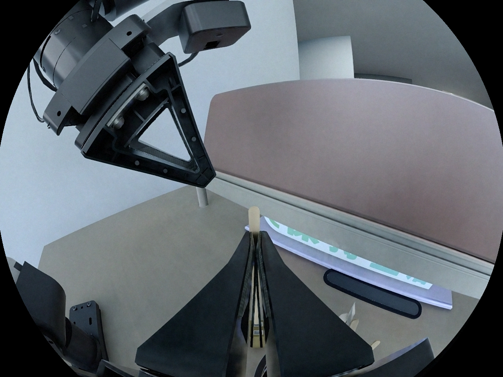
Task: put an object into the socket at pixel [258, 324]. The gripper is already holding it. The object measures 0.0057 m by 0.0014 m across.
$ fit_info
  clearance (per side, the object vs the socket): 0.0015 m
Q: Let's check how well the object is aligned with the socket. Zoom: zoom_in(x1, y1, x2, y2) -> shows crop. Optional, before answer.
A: zoom_in(200, 277, 300, 377)
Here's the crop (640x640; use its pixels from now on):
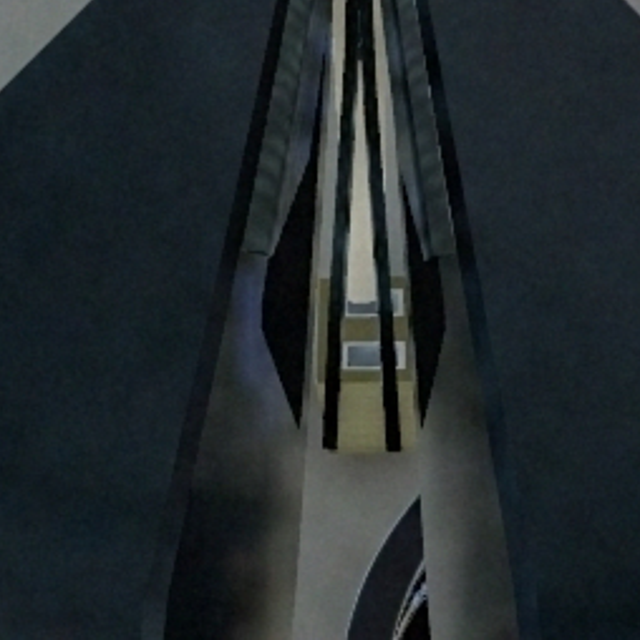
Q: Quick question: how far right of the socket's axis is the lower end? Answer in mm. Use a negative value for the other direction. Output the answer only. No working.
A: -1
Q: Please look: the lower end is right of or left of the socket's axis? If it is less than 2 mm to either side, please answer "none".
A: none
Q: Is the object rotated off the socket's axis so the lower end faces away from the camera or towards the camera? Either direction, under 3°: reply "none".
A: none
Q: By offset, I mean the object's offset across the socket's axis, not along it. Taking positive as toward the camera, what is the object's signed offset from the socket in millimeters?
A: +6 mm
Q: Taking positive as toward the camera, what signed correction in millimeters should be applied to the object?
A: -6 mm
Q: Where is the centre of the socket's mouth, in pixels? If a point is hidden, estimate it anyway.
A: [372, 303]
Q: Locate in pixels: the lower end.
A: [365, 299]
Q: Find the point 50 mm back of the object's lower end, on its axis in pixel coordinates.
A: [361, 155]
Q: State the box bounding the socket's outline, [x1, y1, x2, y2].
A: [347, 292, 397, 314]
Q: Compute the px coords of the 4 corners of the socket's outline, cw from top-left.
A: [347, 293], [397, 292], [397, 313], [347, 314]
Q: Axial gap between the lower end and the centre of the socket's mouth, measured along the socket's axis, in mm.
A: 17 mm
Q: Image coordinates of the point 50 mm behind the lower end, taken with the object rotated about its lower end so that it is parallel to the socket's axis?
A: [359, 163]
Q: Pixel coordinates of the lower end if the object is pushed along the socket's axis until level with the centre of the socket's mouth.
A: [367, 332]
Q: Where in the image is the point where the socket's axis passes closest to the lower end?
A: [371, 268]
